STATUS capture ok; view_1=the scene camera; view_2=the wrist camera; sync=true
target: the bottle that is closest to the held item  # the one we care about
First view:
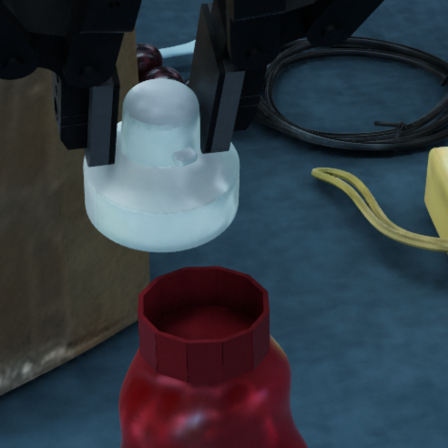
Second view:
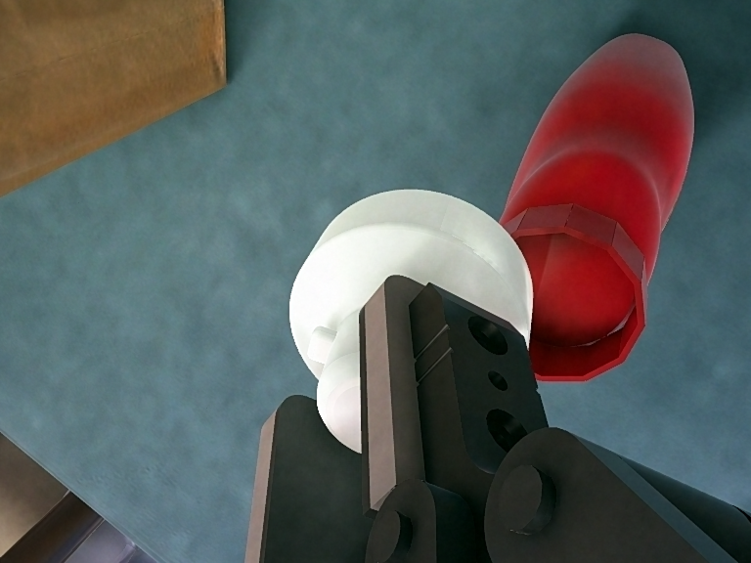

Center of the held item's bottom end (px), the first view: (161,201)
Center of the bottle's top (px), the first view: (203,303)
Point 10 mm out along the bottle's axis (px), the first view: (202,272)
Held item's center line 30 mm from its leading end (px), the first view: (161,114)
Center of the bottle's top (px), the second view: (552,308)
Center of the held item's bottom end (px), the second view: (419,290)
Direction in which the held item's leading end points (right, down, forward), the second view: [0.23, -0.51, 0.83]
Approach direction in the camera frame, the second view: [0.34, -0.42, 0.84]
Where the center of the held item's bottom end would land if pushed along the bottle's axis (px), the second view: (444,252)
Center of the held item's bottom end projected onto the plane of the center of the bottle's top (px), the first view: (164,256)
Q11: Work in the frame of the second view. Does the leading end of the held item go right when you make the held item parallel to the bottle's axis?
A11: Yes
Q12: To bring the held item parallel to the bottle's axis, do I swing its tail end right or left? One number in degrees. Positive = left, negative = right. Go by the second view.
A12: 8
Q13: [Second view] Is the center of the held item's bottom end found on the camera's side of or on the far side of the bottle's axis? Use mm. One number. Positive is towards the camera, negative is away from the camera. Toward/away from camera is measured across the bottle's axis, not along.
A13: 1.3
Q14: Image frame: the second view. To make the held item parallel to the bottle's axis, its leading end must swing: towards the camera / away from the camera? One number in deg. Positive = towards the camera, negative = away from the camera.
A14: -2
